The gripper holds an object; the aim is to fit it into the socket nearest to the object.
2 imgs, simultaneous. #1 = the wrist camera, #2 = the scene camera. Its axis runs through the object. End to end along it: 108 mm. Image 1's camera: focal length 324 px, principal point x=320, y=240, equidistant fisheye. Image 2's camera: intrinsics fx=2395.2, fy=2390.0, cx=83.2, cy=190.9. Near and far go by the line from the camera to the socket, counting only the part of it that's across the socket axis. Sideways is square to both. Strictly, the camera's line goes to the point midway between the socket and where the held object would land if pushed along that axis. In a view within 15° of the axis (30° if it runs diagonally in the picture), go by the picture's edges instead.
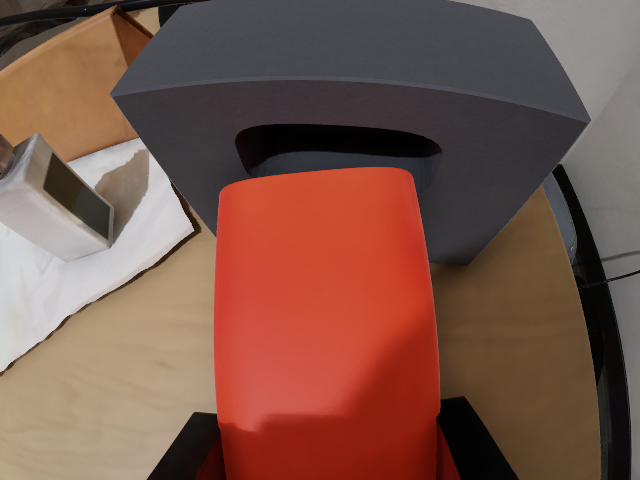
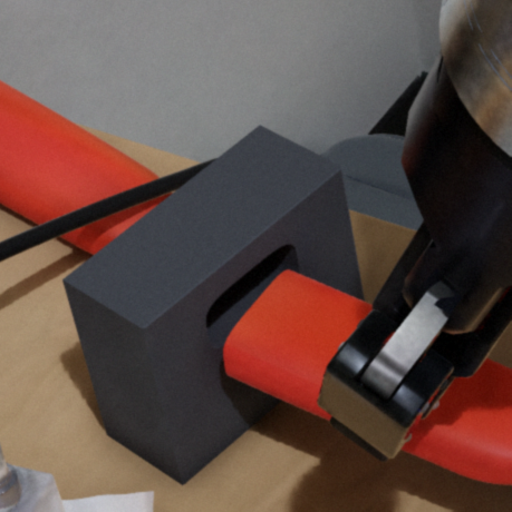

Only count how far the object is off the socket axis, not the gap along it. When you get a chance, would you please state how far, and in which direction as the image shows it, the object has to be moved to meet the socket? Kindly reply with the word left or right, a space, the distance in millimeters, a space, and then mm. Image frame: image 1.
right 3 mm
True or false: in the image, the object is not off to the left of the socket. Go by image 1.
False
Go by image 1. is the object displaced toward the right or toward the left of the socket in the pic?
toward the left
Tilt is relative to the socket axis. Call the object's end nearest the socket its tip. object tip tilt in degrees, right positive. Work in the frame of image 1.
-11
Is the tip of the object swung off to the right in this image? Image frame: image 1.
No.
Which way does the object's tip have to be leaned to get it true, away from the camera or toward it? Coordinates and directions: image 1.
Away
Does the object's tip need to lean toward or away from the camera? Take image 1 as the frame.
It needs to lean away from the camera.
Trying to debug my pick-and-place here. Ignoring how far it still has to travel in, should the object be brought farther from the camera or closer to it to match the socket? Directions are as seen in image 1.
Closer
